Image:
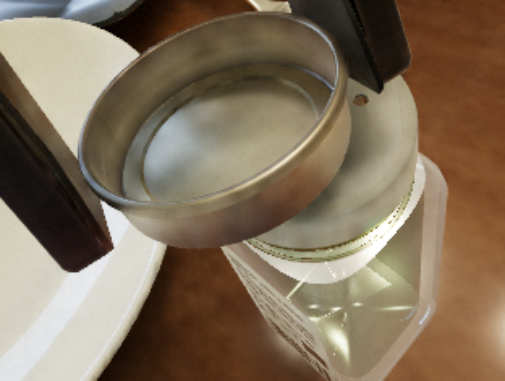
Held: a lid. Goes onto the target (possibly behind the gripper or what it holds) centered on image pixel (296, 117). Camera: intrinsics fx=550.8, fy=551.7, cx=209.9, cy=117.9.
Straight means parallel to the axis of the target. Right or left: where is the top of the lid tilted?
left
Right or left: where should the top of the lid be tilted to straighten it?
right
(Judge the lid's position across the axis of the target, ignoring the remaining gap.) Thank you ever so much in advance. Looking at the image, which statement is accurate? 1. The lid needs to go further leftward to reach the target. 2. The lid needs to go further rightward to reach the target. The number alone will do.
2
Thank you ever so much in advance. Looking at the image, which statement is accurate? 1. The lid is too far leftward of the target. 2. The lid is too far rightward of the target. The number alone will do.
1
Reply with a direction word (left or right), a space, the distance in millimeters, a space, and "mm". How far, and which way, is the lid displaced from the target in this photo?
left 12.6 mm
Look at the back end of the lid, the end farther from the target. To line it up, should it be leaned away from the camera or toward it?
Toward it
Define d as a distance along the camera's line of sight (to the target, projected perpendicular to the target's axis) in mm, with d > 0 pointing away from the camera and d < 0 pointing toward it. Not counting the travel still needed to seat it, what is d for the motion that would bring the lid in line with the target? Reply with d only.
5.3
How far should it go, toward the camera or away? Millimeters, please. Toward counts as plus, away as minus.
-5.3 mm
